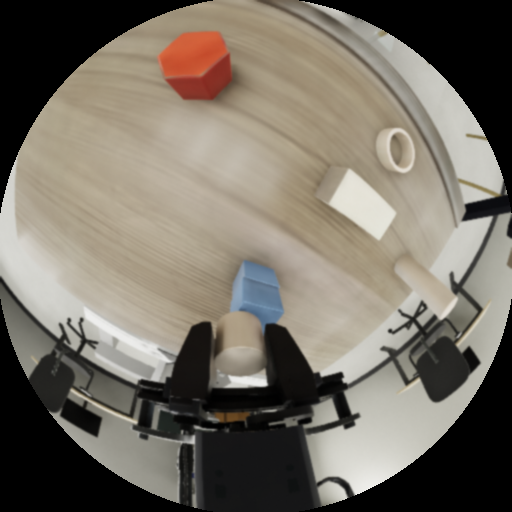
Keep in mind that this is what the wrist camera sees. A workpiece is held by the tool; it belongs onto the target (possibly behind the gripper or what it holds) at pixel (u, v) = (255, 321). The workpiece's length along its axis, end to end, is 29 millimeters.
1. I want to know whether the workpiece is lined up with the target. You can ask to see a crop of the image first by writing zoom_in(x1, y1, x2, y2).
zoom_in(180, 260, 320, 400)
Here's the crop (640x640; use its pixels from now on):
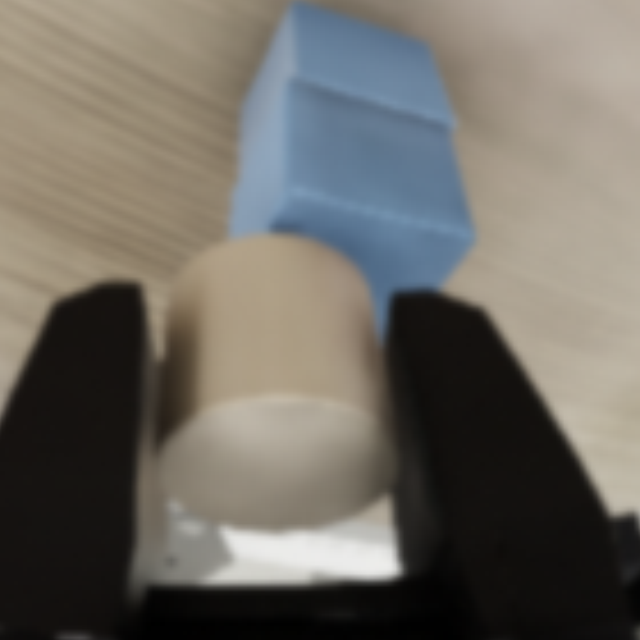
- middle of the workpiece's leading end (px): [269, 308]
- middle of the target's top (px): [347, 282]
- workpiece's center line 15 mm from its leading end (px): [273, 386]
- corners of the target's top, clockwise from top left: [287, 192], [482, 241], [394, 352], [220, 316]
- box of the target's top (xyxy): [220, 192, 482, 352]
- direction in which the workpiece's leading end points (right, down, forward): [-0.11, -0.36, 0.93]
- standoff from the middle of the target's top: 4.6 mm
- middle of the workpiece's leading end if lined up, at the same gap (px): [349, 307]
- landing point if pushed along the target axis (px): [269, 283]

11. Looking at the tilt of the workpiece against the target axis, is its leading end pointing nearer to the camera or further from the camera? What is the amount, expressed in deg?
further, 8°

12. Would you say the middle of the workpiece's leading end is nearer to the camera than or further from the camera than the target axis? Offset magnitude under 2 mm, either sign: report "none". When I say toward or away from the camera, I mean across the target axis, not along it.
none
